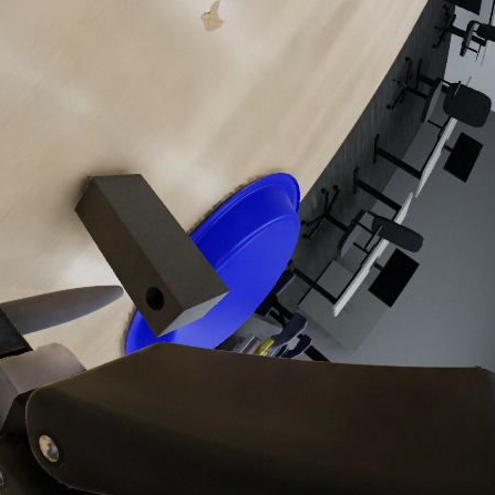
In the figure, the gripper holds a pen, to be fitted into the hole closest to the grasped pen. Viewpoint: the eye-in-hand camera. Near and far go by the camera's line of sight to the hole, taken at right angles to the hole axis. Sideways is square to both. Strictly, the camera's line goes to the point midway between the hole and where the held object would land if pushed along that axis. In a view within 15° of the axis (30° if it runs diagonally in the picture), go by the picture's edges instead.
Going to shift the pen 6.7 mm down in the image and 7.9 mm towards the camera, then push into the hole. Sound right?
No. That move goes the wrong way. Swing the pen's tail end 9.6° away from the camera, pivoting on its leading end. Shift the pen 6.7 mm down in the image and 7.9 mm away from the camera. Then slide it straight in.

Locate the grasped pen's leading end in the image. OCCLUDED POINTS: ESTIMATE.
(120, 291)

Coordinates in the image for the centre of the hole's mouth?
(154, 298)

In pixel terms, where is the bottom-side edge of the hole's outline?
(158, 310)

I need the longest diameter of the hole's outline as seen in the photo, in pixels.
25 px

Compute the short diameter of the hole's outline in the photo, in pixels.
17 px

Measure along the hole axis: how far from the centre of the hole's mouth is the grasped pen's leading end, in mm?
22.3 mm

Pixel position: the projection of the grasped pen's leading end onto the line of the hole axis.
(112, 313)

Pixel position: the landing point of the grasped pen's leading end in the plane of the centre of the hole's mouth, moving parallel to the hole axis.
(163, 277)
